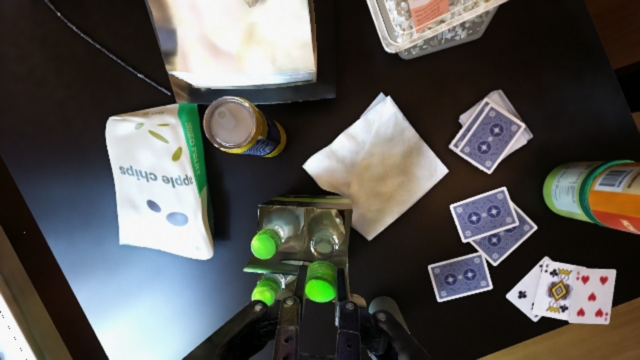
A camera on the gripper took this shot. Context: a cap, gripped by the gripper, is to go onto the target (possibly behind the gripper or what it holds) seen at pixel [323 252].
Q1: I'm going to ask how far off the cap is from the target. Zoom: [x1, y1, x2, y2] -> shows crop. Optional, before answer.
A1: [290, 220, 390, 320]
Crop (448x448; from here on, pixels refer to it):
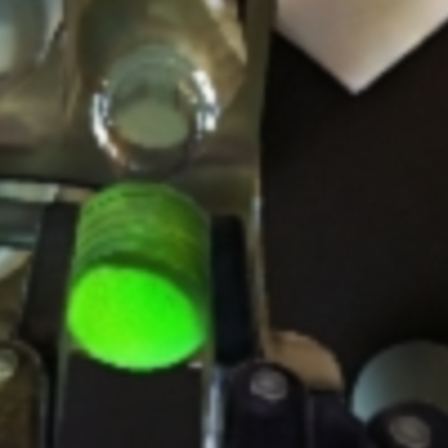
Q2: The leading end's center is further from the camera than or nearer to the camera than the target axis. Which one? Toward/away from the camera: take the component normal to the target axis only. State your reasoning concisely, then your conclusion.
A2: Leading end at [141, 239], target at [149, 145]
Gap along the axis ≈ 29.9 mm
Pushed straight on, it lands at [149, 172]
Its miss has a component of 27.6 px further from the camera
Scale that way ≈ 4.64 px/mm
Offset = 27.6 / 4.64 = 5.9 mm
So: further
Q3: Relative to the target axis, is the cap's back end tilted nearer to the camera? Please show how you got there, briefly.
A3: If it were straight, the cap would be seen about 26° from end-on
It's seen about 41° from end-on
Its back end leans 41 - 26 = 15° further from the camera, so its leading end points nearer to the camera
So: no
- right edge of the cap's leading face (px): [212, 246]
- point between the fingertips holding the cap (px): [141, 250]
